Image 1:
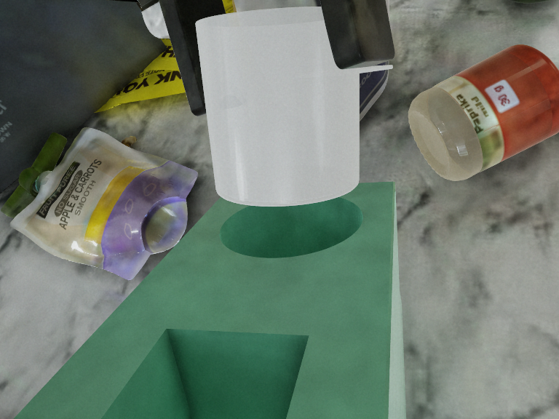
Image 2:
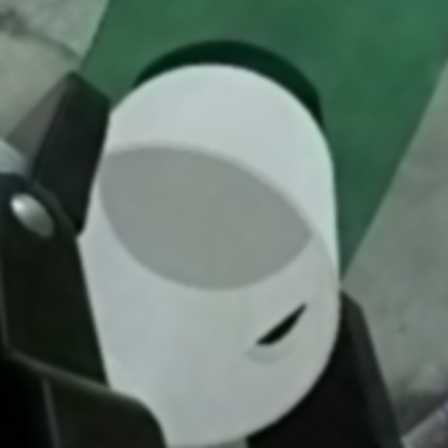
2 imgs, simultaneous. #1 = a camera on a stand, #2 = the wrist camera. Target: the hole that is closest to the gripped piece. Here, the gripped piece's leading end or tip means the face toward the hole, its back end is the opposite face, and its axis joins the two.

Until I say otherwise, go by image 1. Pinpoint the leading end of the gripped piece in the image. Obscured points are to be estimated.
(287, 185)
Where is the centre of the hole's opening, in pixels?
(290, 221)
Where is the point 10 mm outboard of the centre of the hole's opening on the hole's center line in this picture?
(286, 192)
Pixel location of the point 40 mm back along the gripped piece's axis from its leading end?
(278, 51)
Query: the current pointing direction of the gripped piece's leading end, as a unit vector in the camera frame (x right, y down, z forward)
[0.07, 0.95, 0.31]
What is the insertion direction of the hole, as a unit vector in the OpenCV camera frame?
[0.14, 0.91, 0.38]
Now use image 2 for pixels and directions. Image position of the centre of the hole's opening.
(218, 158)
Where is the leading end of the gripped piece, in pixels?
(211, 182)
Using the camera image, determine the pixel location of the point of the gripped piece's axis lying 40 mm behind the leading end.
(175, 277)
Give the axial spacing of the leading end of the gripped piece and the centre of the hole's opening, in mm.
11.5 mm
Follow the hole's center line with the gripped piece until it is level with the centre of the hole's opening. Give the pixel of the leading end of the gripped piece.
(214, 166)
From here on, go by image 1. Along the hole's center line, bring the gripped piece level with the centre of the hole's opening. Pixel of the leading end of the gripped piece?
(292, 218)
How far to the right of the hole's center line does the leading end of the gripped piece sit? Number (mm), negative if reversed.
0.6
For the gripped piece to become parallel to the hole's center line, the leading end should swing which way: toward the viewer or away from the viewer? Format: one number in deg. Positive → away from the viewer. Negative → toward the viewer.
5
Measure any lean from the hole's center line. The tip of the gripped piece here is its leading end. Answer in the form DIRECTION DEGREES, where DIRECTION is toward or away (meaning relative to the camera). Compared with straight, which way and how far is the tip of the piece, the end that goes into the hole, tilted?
toward 5
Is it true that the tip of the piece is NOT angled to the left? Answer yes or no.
no
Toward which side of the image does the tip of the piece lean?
Left
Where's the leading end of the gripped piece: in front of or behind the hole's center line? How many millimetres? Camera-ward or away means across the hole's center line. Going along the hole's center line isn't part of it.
behind, 1.9 mm
